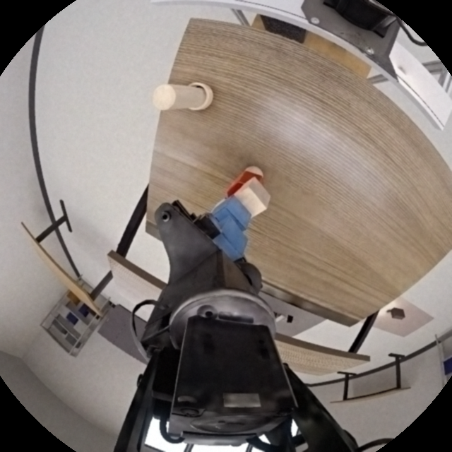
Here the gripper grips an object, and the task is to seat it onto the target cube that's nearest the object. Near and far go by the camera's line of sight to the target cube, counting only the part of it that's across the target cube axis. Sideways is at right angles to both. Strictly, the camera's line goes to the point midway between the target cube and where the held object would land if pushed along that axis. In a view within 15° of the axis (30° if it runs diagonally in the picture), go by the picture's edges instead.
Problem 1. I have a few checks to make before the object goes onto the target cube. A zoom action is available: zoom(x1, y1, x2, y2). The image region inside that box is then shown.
zoom(190, 180, 290, 280)
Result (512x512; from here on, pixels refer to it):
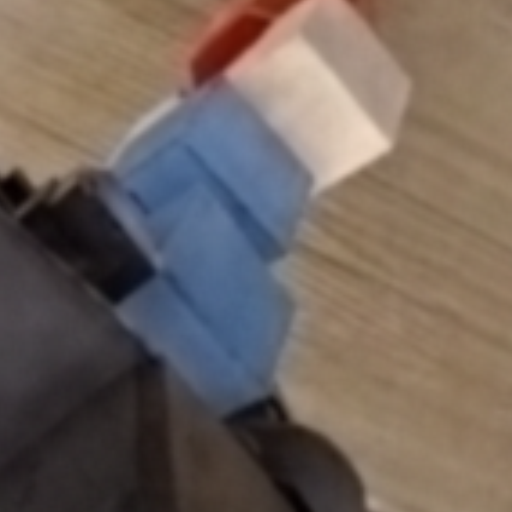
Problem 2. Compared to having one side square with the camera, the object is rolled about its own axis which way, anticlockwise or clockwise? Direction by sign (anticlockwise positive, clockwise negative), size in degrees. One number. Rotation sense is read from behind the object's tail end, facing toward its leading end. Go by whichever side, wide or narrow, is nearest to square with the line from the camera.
-27
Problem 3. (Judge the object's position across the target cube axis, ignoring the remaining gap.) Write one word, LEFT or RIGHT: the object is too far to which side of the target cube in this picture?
RIGHT
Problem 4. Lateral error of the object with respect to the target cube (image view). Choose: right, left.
Right
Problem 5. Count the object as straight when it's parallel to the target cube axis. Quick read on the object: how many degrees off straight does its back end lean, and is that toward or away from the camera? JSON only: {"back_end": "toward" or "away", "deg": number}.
{"back_end": "toward", "deg": 10}
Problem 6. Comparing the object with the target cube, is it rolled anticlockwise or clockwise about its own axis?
clockwise
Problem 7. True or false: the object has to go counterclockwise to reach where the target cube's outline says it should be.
True.
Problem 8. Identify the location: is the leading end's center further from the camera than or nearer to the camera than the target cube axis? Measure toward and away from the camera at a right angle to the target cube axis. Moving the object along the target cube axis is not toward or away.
further
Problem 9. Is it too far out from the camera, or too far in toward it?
Too far out from the camera, 3.9 mm.
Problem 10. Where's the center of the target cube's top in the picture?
[178, 233]
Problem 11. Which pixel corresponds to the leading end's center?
[187, 283]
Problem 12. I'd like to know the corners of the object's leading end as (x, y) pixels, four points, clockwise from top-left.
[78, 261], [204, 178], [301, 305], [173, 375]
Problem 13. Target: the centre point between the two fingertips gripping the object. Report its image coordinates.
[150, 325]
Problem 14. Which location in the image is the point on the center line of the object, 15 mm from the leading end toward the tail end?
[165, 325]
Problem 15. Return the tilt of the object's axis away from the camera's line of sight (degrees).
32
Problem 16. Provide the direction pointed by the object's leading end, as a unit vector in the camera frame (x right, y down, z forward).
[0.26, -0.43, 0.86]
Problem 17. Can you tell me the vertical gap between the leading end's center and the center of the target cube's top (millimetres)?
6.4
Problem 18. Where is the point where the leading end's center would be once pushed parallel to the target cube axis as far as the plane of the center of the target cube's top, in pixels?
[198, 262]
